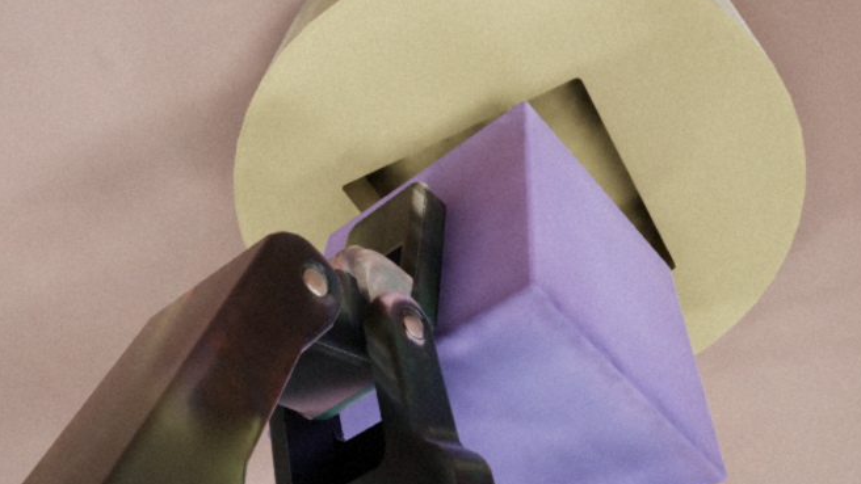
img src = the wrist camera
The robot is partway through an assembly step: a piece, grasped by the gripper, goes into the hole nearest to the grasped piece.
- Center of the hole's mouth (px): x=513, y=228
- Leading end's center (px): x=499, y=251
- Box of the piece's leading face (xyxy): [327, 97, 671, 369]
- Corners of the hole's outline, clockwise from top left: x=340, y=186, x=579, y=76, x=677, y=267, x=464, y=344
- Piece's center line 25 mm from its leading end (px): x=498, y=322
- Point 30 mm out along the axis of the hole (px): x=516, y=308
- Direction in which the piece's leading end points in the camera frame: [0.05, -0.58, 0.81]
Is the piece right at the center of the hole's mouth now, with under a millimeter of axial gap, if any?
No
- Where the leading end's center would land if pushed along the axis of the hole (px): x=499, y=219
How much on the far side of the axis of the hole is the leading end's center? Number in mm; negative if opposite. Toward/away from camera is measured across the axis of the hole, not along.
-3.1
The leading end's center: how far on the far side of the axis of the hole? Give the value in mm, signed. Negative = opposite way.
-3.1
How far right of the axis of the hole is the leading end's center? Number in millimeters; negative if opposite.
-3.8
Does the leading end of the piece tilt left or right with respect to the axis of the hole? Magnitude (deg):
1° right
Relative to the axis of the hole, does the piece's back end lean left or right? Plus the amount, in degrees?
1° left
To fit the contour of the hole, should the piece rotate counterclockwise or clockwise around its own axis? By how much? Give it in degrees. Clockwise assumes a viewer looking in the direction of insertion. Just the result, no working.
11° clockwise
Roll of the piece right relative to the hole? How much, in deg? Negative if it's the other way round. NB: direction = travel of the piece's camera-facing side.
-11
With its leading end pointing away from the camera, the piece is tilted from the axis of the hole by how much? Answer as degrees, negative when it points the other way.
1
